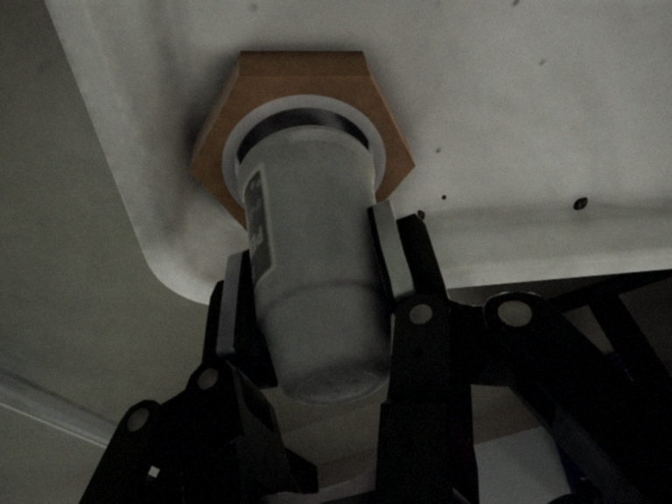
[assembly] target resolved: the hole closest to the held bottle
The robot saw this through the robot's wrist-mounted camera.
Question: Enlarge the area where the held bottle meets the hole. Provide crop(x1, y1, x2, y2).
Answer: crop(80, 40, 480, 440)
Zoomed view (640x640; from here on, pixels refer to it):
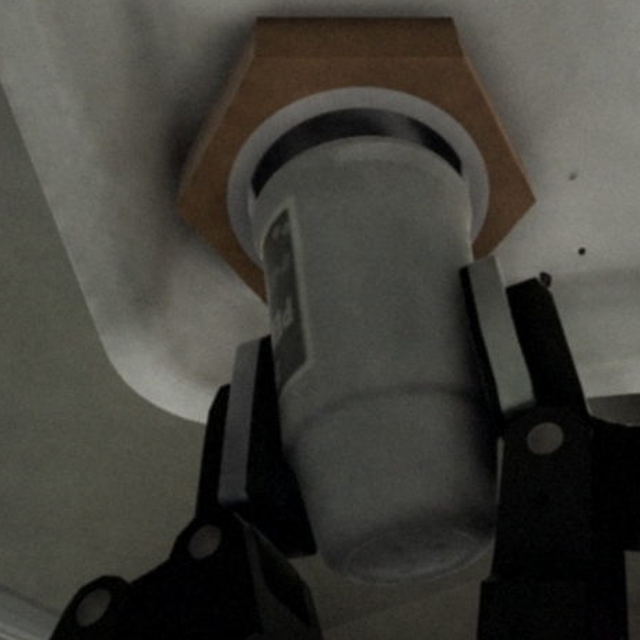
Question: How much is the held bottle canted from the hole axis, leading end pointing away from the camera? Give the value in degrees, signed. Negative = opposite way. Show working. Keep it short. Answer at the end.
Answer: If it were straight, the held bottle would be seen about 38° from end-on
It's seen about 45° from end-on
Its back end leans 45 - 38 = 7° farther from the camera, so its leading end points closer to the camera
Answer: -7
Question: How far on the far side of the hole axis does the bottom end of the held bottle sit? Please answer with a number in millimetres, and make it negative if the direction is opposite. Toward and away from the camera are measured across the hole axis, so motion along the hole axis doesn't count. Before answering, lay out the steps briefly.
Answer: Leading end at (362, 221), hole at (360, 206)
Gap along the axis ≈ 3.7 mm
Pushed straight in, it lands at (361, 211)
Its miss has a component of 4.1 px farther from the camera
Scale that way ≈ 3.86 px/mm
Offset = 4.1 / 3.86 = 1.1 mm
Answer: 1.1
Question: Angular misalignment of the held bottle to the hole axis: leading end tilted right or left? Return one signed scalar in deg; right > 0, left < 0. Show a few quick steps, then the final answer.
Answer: Leading end at (362, 221)
50 mm back along its center line: (392, 430)
If it were straight, that would be at (380, 410)
The difference has a component of 10.4 px right
At about 5.99 px/mm, that's 10.4 / 5.99 = 1.7 mm
Its back end leans asin(1.7 / 50) = 2° that way, so its leading end points left
Answer: -2
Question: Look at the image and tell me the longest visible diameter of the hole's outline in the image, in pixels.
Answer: 221 px
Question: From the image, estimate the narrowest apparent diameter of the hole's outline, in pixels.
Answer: 180 px
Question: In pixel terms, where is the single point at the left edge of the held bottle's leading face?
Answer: (253, 234)
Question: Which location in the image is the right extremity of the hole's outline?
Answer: (469, 197)
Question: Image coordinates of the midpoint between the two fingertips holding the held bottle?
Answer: (378, 322)
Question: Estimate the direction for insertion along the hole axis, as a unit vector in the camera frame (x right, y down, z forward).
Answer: [-0.10, -0.72, 0.69]
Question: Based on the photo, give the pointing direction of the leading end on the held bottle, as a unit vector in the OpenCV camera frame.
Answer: [-0.14, -0.79, 0.59]
